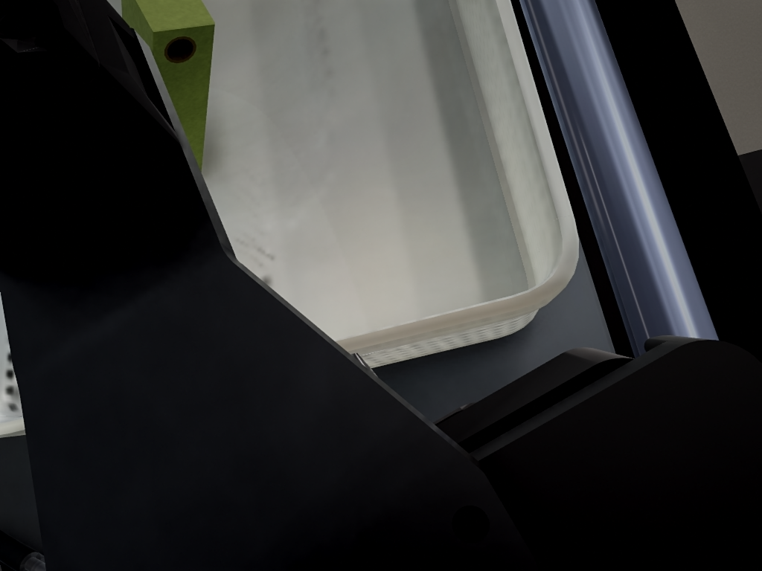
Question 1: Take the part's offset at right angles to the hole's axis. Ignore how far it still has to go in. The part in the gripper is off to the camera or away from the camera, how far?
To the camera, 2.0 mm.
